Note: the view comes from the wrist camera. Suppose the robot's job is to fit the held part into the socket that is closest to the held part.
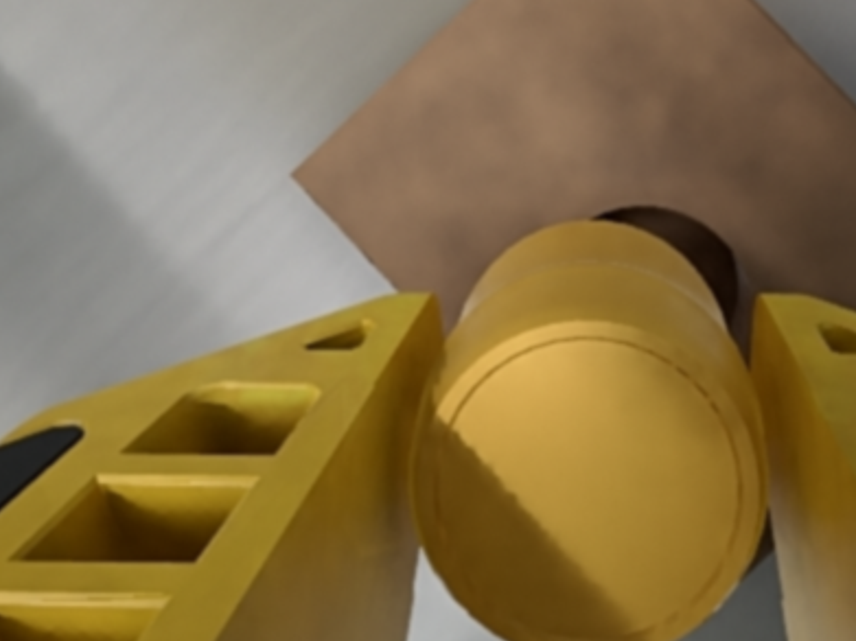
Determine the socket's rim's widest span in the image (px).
223 px
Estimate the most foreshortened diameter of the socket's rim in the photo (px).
218 px
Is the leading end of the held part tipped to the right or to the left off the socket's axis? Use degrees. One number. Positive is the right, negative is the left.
-1
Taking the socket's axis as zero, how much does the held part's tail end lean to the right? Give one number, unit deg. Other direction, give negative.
1
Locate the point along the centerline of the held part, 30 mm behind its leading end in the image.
[588, 470]
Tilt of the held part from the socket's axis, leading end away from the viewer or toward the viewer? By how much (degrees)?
toward, 1°
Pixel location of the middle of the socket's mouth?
[643, 316]
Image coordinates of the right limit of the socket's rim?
[754, 317]
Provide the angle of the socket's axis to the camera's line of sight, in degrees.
16°
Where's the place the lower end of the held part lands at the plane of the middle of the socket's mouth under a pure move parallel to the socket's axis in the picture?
[599, 279]
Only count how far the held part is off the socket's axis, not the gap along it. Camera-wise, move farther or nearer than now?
Farther
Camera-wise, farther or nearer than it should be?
Nearer
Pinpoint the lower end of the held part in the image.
[591, 353]
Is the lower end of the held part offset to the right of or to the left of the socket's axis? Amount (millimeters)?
left, 7.5 mm
